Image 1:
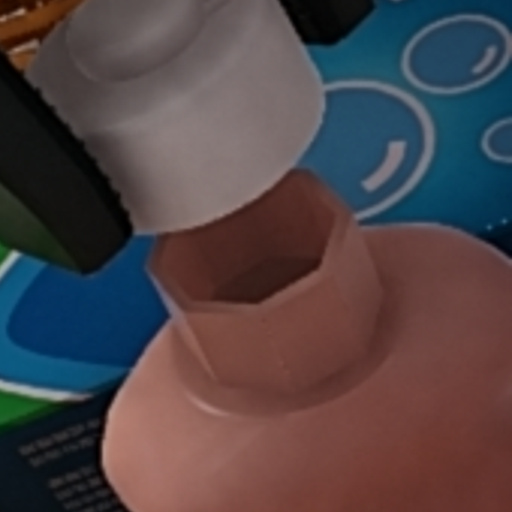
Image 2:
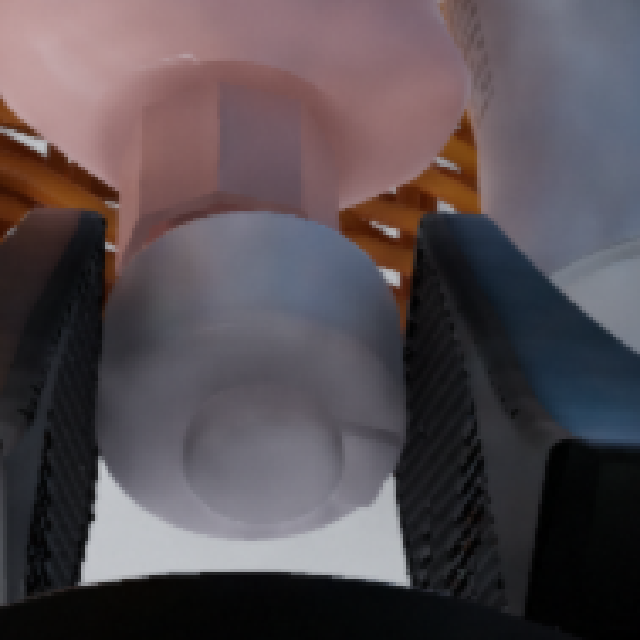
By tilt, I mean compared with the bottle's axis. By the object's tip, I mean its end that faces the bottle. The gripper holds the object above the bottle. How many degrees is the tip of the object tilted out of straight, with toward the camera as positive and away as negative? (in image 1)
+8°
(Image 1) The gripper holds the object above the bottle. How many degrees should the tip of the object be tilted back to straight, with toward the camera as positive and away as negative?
-8°
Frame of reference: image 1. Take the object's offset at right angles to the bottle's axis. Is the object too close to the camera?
No.
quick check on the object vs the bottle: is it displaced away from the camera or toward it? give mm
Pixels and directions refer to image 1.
away from the camera, 4.9 mm
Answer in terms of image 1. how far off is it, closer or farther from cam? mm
farther, 4.9 mm
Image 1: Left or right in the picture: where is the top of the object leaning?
Left
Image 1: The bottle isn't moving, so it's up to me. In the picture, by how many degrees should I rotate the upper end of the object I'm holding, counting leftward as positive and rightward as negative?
-6°
